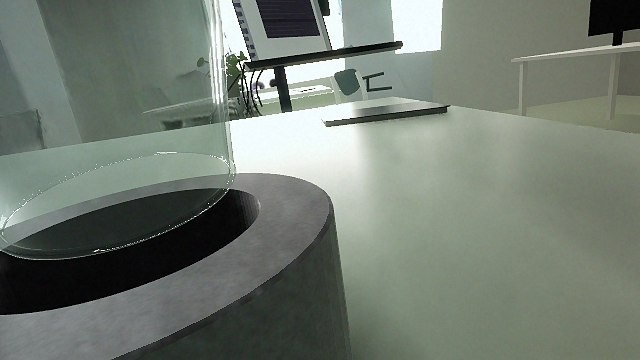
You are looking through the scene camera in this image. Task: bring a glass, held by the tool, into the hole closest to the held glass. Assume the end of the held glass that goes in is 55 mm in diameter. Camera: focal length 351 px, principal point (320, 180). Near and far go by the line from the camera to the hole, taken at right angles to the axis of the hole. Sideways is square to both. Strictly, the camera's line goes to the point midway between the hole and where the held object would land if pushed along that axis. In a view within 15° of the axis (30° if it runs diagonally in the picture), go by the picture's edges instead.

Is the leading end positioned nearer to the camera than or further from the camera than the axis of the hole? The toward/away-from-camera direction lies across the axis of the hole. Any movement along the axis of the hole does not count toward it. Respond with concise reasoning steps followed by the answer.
Leading end at (129, 192), hole at (132, 230)
Gap along the axis ≈ 8.0 mm
Pushed straight in, it lands at (139, 224)
Its miss has a component of 3.7 px further from the camera
Scale that way ≈ 1.27 px/mm
Offset = 3.7 / 1.27 = 2.9 mm
Final answer: further
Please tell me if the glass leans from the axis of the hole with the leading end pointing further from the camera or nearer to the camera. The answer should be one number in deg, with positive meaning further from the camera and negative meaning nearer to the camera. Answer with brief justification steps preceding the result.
If it were straight, the glass would be seen about 78° from end-on
It's seen about 68° from end-on
Its upper end leans 78 - 68 = 10° nearer to the camera, so its leading end points further from the camera
Final answer: 10
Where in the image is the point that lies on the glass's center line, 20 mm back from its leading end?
(98, 107)
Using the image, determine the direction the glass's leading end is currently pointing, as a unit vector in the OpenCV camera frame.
[0.09, 0.90, 0.44]
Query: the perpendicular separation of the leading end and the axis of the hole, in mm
3.4
